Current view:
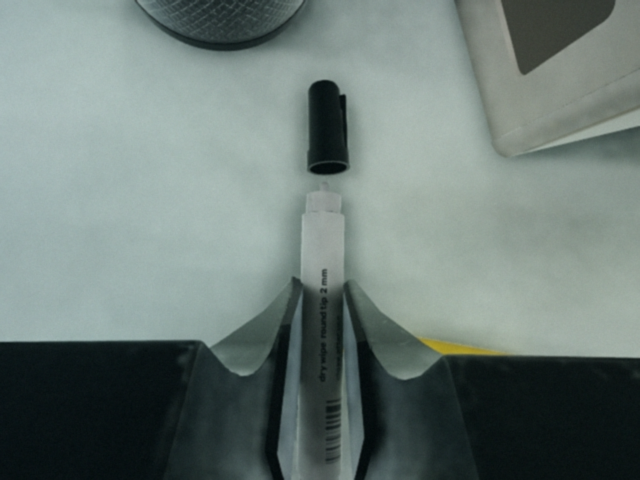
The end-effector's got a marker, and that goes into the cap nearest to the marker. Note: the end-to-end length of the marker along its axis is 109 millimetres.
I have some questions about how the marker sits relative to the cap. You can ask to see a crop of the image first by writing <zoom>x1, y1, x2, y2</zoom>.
<zoom>230, 120, 420, 310</zoom>
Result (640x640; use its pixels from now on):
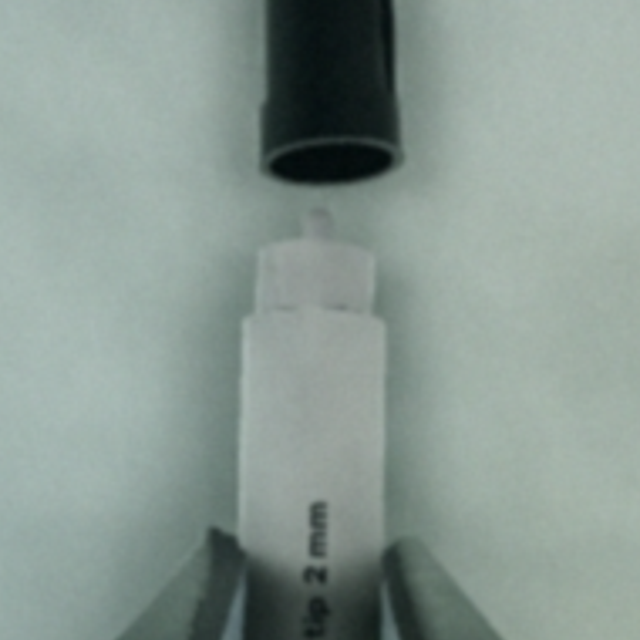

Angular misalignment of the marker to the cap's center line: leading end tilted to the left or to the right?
Right

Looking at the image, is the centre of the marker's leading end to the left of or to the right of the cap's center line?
Left

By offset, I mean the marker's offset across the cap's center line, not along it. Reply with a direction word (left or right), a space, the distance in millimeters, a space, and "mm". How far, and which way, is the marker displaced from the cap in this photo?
left 1.8 mm
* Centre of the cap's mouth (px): [331, 163]
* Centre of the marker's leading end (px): [318, 209]
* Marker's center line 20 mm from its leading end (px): [316, 385]
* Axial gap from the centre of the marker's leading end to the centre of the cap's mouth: 5.2 mm
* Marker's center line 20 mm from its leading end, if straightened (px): [329, 385]
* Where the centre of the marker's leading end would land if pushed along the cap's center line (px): [316, 164]
